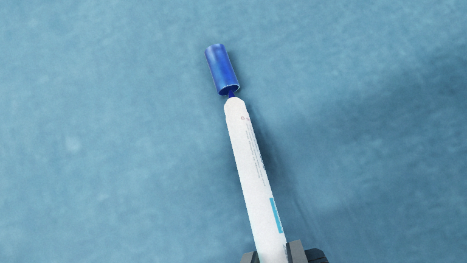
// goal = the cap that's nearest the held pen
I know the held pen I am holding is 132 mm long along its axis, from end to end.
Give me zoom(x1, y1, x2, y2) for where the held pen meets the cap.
zoom(170, 50, 270, 150)
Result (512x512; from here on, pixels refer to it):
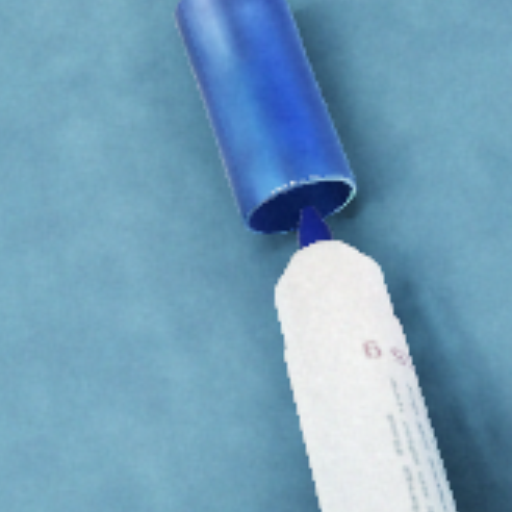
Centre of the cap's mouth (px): (300, 207)
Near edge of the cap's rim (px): (293, 187)
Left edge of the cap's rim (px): (248, 226)
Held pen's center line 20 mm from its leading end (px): (343, 341)
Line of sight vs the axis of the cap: 69°
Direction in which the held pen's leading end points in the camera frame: [-0.21, -0.85, 0.49]

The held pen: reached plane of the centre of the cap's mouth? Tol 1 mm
Yes
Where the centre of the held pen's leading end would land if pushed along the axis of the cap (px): (306, 205)
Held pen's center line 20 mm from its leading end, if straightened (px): (360, 358)
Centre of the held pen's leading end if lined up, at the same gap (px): (302, 213)

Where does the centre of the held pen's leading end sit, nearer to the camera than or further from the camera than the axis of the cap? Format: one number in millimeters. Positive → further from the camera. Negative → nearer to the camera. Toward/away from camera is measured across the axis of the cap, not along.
0.0

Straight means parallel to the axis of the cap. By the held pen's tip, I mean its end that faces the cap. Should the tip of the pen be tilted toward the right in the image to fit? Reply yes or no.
no

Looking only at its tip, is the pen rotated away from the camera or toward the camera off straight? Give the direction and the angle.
Away from the camera, 18°
